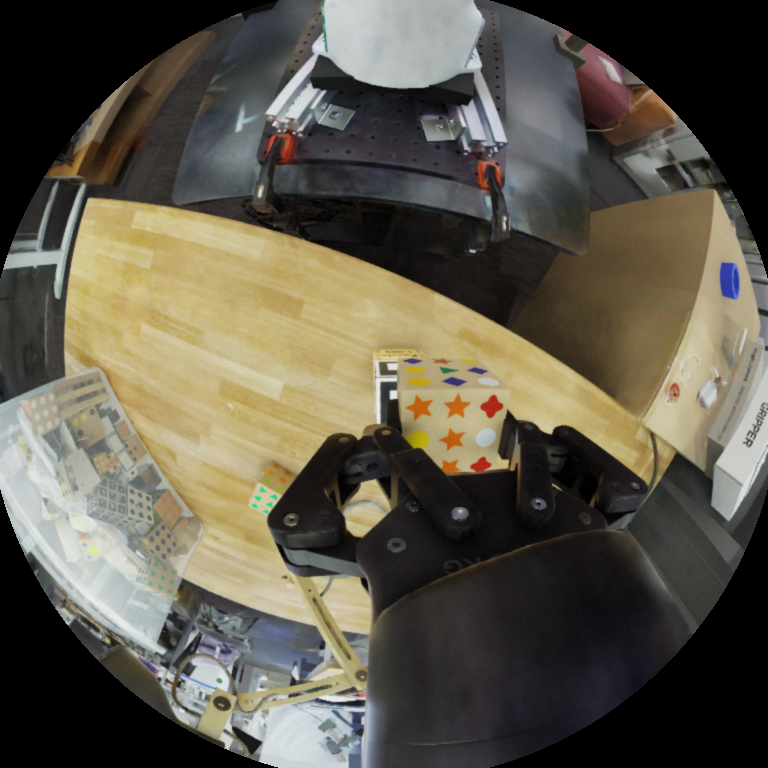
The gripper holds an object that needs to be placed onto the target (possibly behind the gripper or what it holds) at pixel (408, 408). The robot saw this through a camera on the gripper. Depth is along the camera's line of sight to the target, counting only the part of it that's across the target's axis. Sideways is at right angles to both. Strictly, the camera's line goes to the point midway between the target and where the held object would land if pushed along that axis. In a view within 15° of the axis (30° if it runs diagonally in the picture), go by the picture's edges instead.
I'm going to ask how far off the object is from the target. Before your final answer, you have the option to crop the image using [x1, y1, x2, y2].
[300, 270, 530, 500]
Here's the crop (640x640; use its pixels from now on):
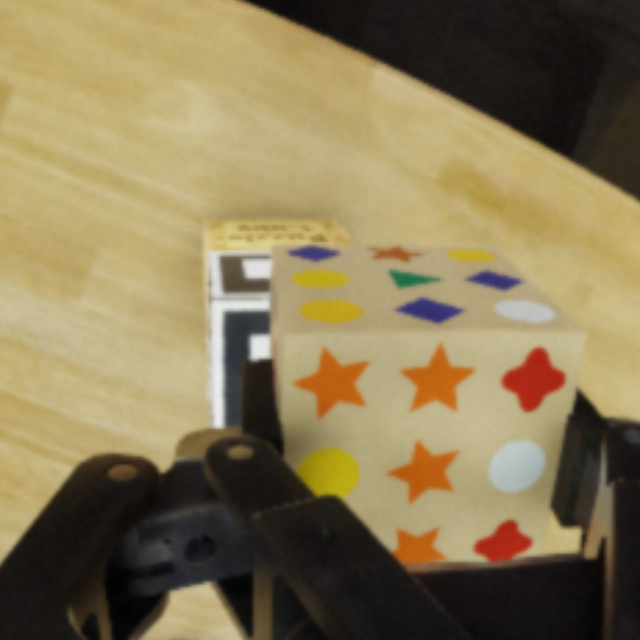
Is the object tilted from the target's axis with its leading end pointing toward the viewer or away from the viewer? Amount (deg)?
0°
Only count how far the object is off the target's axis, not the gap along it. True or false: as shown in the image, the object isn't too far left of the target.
True
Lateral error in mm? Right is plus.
23.2 mm
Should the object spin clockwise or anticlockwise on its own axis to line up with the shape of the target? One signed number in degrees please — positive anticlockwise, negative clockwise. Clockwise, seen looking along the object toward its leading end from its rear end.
0
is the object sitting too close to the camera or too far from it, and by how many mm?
too close to the camera, 13.8 mm
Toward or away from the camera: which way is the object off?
Toward the camera
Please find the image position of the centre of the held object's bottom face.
[380, 352]
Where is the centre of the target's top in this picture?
[302, 384]
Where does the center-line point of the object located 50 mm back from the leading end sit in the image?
[418, 452]
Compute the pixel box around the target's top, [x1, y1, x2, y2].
[209, 295, 398, 467]
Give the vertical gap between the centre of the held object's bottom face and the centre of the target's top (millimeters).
32.1 mm
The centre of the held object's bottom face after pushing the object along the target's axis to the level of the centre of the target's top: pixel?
[356, 313]
